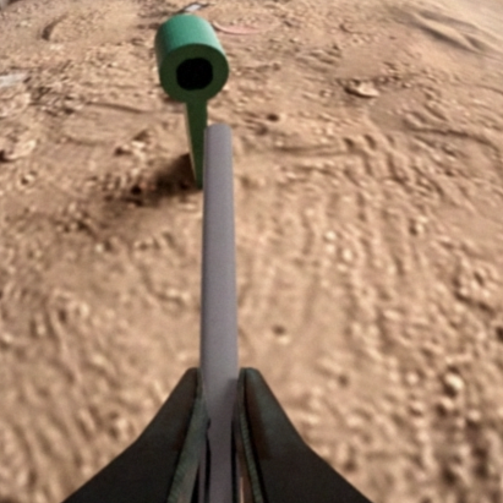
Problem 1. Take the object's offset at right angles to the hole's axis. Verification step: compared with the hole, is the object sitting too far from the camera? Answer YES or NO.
YES
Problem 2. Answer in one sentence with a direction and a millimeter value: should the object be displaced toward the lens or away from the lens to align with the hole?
It should be displaced 3.7 mm toward the lens.
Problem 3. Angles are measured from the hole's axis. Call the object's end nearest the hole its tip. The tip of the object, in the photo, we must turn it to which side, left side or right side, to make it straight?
left
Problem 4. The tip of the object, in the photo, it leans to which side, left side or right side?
right
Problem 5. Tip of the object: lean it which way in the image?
Left
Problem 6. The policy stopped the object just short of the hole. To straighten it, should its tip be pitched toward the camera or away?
Its tip should be pitched away from the camera.
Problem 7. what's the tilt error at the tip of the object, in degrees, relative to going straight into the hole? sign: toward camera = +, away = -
+3°
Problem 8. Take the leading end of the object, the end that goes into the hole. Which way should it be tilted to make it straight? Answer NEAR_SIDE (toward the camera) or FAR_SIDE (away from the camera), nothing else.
FAR_SIDE
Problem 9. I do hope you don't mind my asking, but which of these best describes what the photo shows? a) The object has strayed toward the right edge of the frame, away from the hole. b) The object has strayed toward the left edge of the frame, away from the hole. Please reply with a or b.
a
